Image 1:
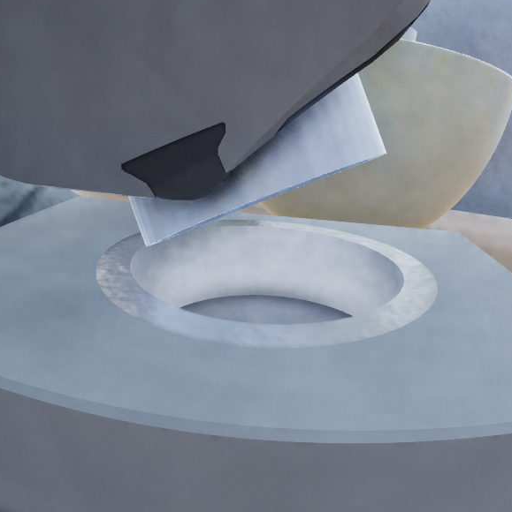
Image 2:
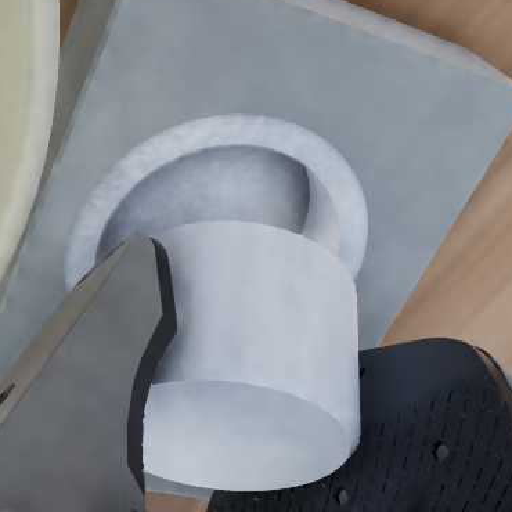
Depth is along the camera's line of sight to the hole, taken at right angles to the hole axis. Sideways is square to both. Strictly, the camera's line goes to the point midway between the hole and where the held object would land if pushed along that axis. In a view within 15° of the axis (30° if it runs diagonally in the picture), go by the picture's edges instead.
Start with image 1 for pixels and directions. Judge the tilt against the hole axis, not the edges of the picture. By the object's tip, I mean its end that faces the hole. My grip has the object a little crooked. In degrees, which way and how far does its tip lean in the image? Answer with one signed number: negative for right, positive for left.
-25°
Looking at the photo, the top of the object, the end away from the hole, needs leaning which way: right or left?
right
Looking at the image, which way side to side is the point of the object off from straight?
Right
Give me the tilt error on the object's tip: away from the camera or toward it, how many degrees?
Toward the camera, 11°
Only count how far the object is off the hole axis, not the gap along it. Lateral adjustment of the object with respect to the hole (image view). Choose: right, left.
Right
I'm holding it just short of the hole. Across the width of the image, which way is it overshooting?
To the left.
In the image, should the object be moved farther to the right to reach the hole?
Yes
